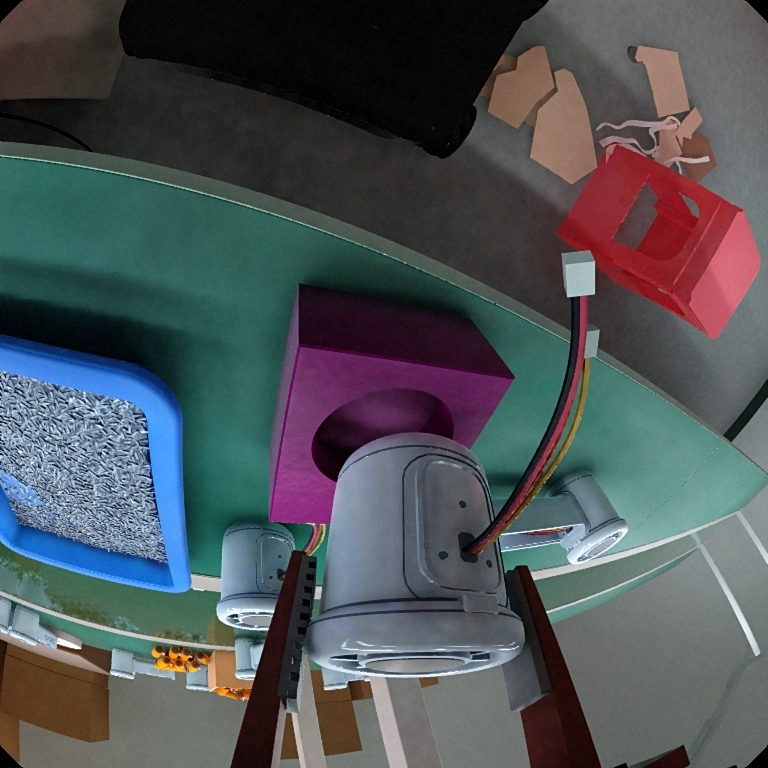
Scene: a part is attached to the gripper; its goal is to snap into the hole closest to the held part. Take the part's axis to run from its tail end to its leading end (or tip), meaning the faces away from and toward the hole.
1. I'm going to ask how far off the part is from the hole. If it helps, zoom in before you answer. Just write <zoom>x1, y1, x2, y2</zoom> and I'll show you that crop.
<zoom>180, 298, 650, 768</zoom>
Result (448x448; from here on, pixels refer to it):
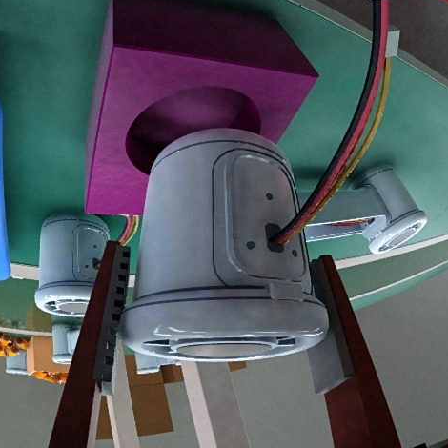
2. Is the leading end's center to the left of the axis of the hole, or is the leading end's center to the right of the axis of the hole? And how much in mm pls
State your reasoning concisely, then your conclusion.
Leading end at (220, 172), hole at (195, 140)
Gap along the axis ≈ 12.6 mm
Pushed straight in, it lands at (212, 146)
Its miss has a component of 14.9 px to the right
Scale that way ≈ 2.63 px/mm
Offset = 14.9 / 2.63 = 5.7 mm
So: 5.7 mm right
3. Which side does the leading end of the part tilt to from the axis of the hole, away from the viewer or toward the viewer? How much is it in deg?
5 deg away
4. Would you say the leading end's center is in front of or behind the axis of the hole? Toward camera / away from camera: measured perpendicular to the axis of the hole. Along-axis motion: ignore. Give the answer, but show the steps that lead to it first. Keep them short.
Leading end at (220, 172), hole at (195, 140)
Gap along the axis ≈ 12.6 mm
Pushed straight in, it lands at (212, 146)
Its miss has a component of 10.6 px away from the viewer
Scale that way ≈ 1.65 px/mm
Offset = 10.6 / 1.65 = 6.4 mm
So: Behind
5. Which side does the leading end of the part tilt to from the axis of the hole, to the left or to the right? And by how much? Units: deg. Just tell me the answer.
12 deg right
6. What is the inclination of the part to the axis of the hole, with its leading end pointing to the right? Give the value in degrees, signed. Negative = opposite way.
12
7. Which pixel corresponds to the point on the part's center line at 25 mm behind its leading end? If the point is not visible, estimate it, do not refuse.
(222, 232)
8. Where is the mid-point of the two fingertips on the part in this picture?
(219, 272)
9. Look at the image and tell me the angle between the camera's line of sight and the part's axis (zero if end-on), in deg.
52
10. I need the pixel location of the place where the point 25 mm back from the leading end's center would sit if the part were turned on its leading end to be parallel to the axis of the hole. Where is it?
(239, 232)
